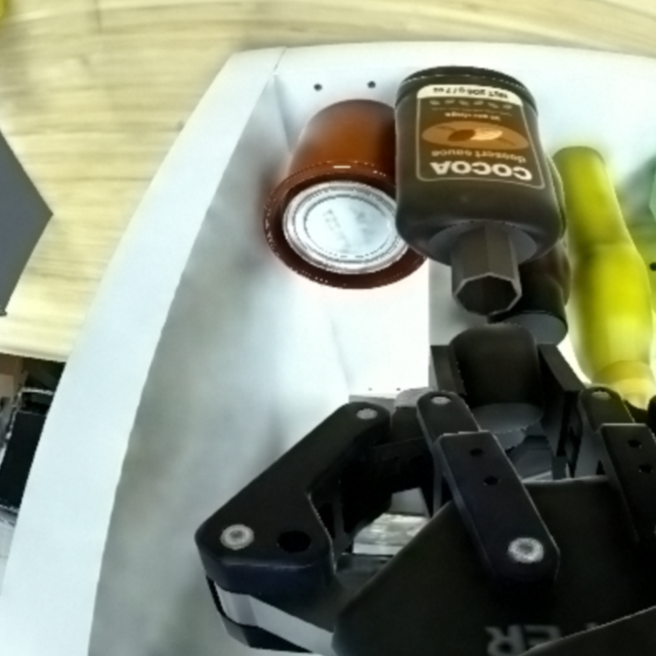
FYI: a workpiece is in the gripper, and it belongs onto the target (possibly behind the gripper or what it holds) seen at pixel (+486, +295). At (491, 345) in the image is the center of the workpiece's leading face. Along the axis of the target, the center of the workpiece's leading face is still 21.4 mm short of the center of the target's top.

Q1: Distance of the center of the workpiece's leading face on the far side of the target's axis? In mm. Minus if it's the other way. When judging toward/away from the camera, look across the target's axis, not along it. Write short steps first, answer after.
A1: Leading end at (491, 345), target at (486, 295)
Gap along the axis ≈ 21.4 mm
Pushed straight on, it lands at (487, 295)
Its miss has a component of 0.1 px to the far side
Scale that way ≈ 1.71 px/mm
Offset = 0.1 / 1.71 = 0.1 mm
Answer: +0.1

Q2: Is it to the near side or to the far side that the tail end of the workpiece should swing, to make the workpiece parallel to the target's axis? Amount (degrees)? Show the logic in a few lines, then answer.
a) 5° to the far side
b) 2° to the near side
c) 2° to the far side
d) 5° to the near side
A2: If it were straight, the workpiece would be seen about 57° from end-on
It's seen about 62° from end-on
Its tail end leans 62 - 57 = 5° to the far side, so its leading end points to the near side
Answer: d
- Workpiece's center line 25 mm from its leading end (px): (498, 415)
